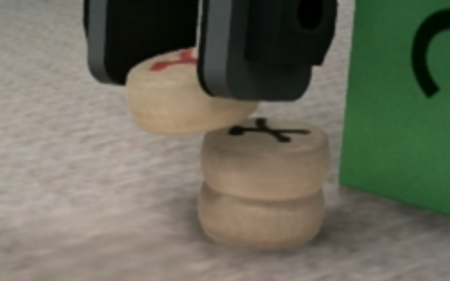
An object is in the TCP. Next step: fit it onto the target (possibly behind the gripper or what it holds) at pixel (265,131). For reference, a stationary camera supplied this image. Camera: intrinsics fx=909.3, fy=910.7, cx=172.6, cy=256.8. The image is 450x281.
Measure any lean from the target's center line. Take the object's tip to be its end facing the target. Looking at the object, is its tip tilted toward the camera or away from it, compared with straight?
away

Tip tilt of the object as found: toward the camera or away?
As found, the tip is tilted 2° away from the camera.

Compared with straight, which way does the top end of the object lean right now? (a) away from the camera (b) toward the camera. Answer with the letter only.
b

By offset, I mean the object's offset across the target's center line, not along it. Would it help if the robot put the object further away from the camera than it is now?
Yes

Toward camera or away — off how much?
3 mm toward the camera.

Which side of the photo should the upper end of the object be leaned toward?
The right.

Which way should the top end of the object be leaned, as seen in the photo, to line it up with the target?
Right

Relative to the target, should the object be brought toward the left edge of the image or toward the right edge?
It should be brought toward the right edge.

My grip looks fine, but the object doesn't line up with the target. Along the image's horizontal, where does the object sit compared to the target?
To the left of it.
